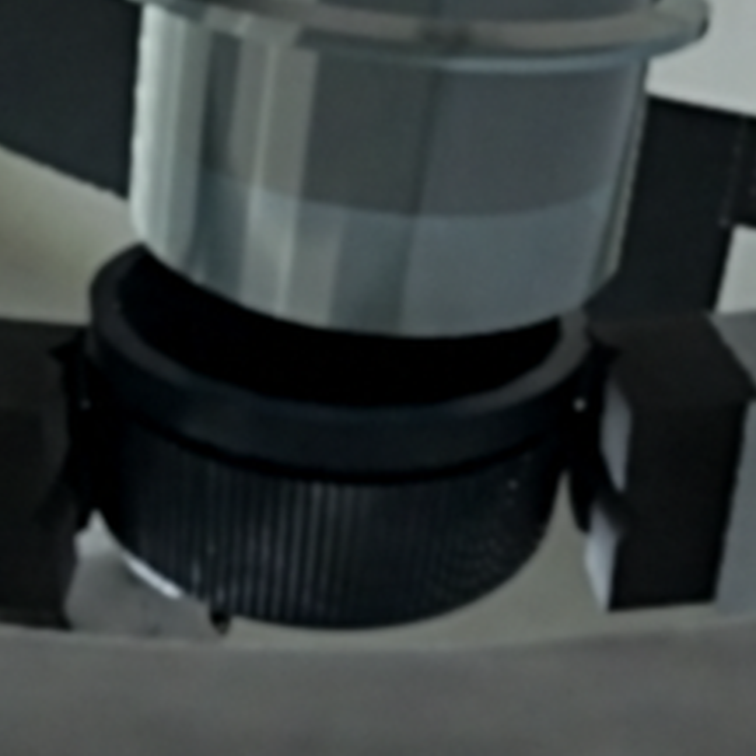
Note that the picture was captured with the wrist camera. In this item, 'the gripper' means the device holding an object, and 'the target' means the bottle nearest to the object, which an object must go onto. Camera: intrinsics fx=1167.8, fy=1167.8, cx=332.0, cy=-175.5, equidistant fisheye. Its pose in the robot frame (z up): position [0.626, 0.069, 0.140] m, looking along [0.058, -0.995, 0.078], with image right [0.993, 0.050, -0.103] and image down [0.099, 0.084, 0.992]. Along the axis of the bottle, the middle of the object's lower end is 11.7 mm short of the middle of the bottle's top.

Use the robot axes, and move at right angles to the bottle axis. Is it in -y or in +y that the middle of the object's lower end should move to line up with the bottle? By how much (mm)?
+y, 9.7 mm
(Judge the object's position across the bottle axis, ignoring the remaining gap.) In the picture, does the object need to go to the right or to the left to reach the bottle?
It needs to go to the right.
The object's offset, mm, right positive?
-1.8 mm
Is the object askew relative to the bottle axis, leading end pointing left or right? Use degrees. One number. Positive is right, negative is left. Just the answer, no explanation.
-2
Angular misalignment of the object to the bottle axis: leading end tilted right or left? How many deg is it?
Left, 2°
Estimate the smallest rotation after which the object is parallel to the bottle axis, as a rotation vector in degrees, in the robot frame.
[4, -1, 0]
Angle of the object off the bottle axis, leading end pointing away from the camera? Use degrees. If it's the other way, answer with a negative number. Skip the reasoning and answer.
4
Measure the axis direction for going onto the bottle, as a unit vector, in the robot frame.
[0.00, 0.00, -1.00]
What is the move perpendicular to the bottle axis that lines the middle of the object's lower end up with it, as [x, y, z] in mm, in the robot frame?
[0.6, 9.7, 0.0]
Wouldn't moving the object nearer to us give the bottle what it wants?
Yes
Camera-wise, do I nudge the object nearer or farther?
nearer
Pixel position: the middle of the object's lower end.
x=339, y=300
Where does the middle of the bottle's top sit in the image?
x=375, y=216
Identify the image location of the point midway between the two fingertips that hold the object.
x=333, y=398
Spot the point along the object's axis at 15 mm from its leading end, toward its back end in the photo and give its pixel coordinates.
x=324, y=460
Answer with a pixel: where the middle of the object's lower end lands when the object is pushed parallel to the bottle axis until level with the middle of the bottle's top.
x=356, y=164
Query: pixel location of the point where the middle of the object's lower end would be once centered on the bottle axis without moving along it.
x=356, y=363
